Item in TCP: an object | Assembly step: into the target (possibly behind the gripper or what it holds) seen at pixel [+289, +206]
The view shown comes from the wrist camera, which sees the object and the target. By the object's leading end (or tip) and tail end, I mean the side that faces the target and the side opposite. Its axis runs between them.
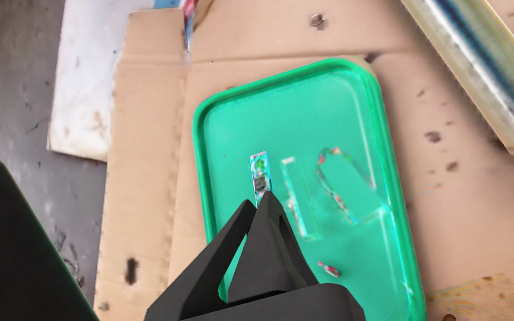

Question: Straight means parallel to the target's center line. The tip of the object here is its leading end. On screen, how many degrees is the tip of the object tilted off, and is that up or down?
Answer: 17°, down
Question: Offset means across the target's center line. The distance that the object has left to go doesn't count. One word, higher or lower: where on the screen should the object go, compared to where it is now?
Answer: lower
